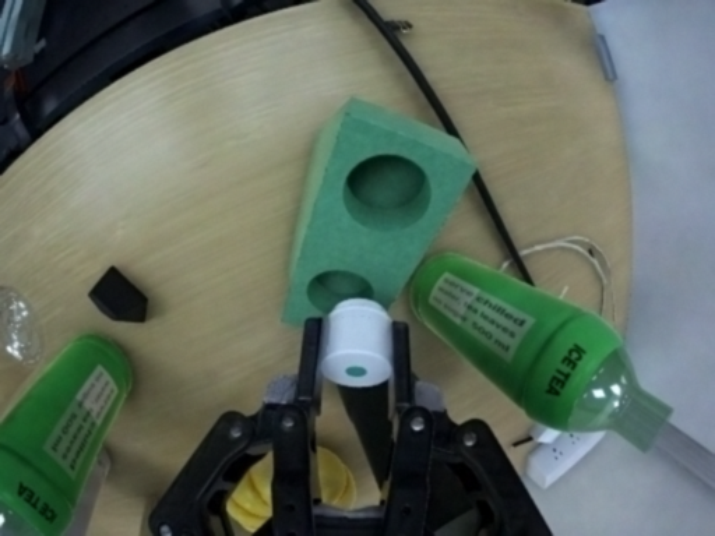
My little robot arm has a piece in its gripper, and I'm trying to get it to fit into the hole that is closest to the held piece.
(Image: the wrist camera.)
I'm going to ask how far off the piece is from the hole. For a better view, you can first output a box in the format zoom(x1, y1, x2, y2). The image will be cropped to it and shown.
zoom(270, 210, 450, 390)
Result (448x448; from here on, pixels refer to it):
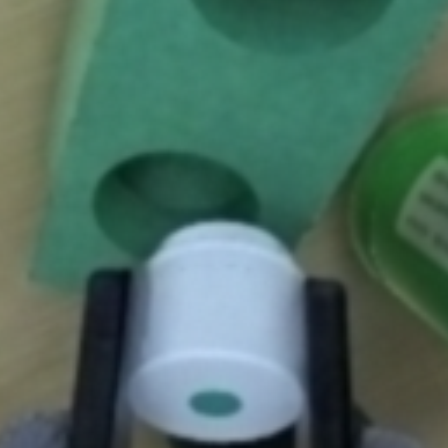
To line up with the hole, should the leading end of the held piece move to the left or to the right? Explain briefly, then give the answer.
Leading end at (223, 268), hole at (176, 214)
Gap along the axis ≈ 14.4 mm
Pushed straight in, it lands at (226, 211)
Its miss has a component of 50.2 px to the right
Scale that way ≈ 5.06 px/mm
Offset = 50.2 / 5.06 = 9.9 mm
So: left
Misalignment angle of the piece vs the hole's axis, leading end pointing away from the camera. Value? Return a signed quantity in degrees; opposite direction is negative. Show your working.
Leading end at (223, 268)
20 mm back along its center line: (218, 359)
If it were straight, that would be at (218, 359)
The difference has a component of 0.3 px nearer to the camera
At about 3.16 px/mm, that's 0.3 / 3.16 = 0.1 mm
Its rear end leans asin(0.1 / 20) = 0° that way
So: 0
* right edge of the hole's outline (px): (260, 221)
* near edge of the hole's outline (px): (179, 151)
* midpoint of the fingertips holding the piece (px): (220, 297)
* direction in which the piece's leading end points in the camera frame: [0.05, -0.66, 0.75]
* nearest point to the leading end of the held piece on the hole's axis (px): (169, 270)
